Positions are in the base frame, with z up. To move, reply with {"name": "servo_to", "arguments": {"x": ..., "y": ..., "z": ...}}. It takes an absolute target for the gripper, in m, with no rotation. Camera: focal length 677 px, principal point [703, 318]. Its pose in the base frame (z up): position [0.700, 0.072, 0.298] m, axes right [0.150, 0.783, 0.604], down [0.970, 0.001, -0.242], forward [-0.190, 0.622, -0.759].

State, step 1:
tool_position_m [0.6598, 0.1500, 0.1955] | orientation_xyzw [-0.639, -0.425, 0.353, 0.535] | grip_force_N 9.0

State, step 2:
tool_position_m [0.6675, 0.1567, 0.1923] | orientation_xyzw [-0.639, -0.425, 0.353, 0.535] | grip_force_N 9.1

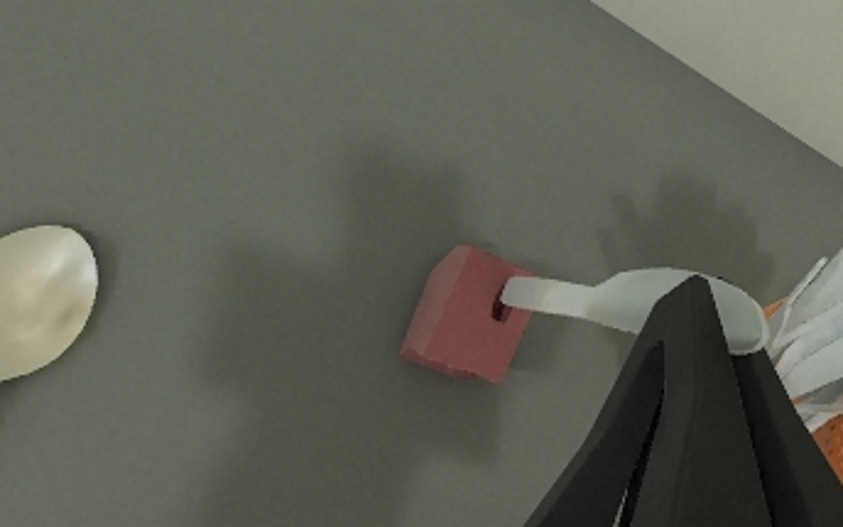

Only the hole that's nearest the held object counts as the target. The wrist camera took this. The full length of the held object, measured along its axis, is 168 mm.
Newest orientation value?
[-0.639, -0.425, 0.353, 0.535]
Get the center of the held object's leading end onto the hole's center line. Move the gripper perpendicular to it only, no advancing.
{"name": "servo_to", "arguments": {"x": 0.6715, "y": 0.1566, "z": 0.1909}}
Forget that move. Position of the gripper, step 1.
[0.6598, 0.1500, 0.1955]
